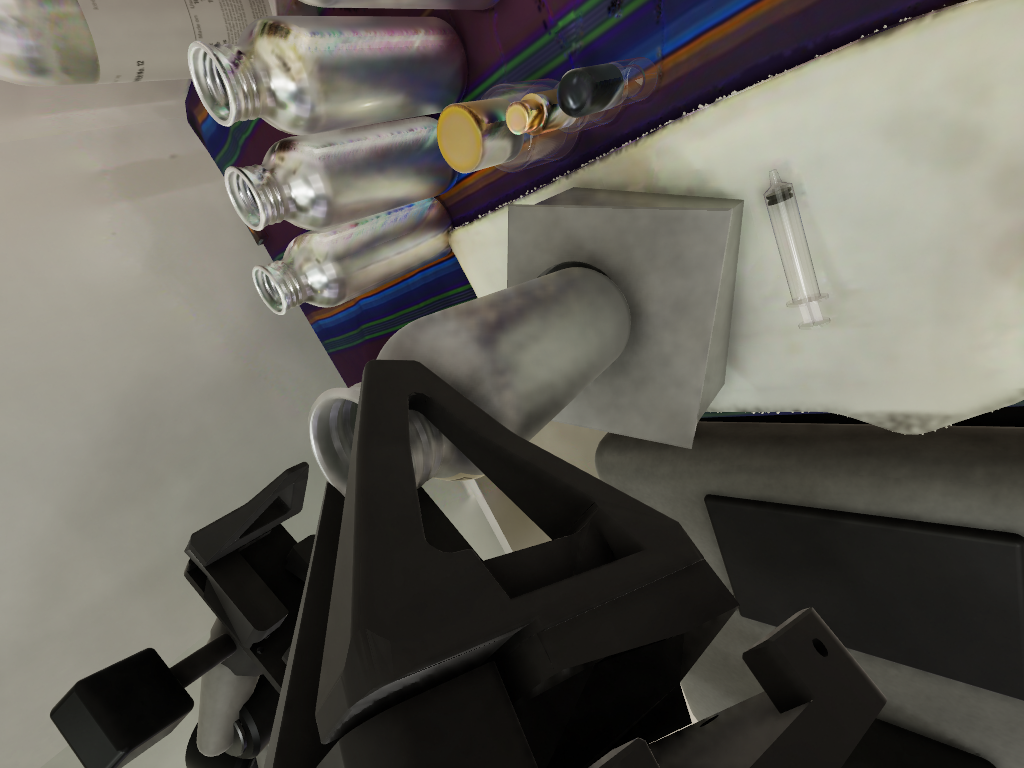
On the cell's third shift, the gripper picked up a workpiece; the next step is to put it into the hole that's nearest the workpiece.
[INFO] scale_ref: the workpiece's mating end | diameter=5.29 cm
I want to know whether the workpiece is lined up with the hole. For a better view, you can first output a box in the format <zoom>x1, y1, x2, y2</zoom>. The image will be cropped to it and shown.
<zoom>380, 160, 730, 510</zoom>
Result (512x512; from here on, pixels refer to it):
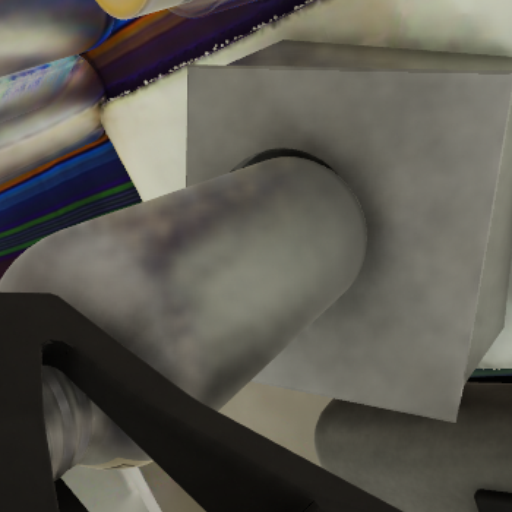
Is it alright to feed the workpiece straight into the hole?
No. Swing the workpiece's back end 4° right and 2° up in the image, pivoting on its leading end. Move the workpiece 7 mm left and 1 mm up in the image. Then push it straight in.
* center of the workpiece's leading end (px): [292, 234]
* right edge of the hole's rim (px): [357, 232]
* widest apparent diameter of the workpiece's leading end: 152 px
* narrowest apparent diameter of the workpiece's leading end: 140 px
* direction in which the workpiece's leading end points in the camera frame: [0.48, -0.34, 0.81]
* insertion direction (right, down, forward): [0.41, -0.31, 0.86]
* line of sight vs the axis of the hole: 21°
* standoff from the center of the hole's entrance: 9 mm
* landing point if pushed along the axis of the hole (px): [300, 229]
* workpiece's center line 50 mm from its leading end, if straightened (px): [240, 269]
